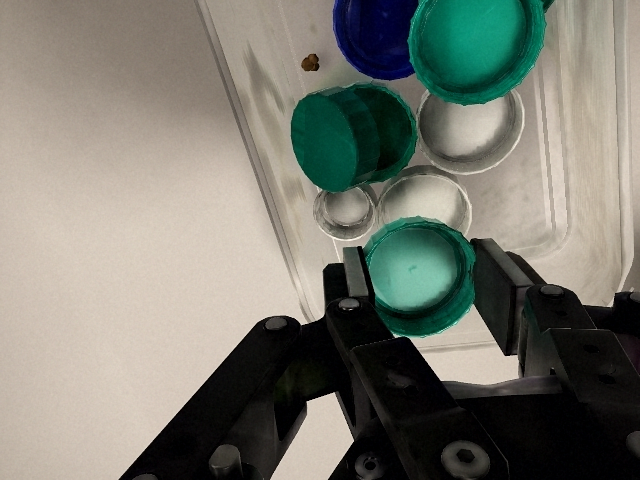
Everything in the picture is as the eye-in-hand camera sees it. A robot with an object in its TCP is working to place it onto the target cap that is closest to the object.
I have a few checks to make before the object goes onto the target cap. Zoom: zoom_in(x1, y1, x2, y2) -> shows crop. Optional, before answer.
zoom_in(270, 100, 540, 370)
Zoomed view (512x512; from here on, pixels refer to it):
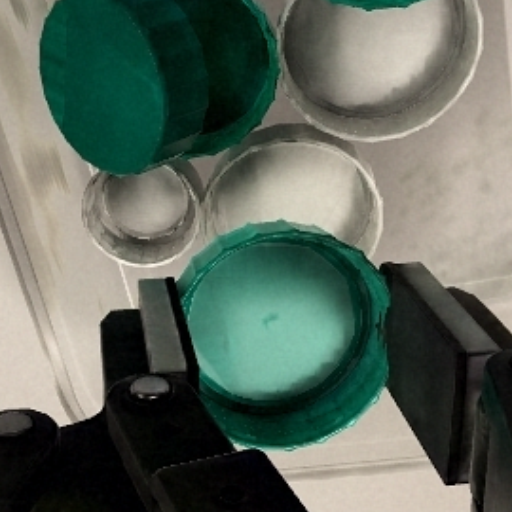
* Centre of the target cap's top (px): (290, 222)
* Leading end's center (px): (270, 321)
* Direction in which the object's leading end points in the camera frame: [-0.01, -0.28, 0.96]
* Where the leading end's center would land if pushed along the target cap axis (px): (273, 231)
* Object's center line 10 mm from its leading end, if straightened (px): (269, 350)
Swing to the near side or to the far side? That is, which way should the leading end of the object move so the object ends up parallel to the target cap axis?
Near side
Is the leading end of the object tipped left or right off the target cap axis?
Left
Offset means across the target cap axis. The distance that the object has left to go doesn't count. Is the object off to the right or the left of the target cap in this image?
The left
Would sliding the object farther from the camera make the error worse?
Yes
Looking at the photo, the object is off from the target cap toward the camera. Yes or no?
No
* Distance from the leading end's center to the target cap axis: 4.2 mm
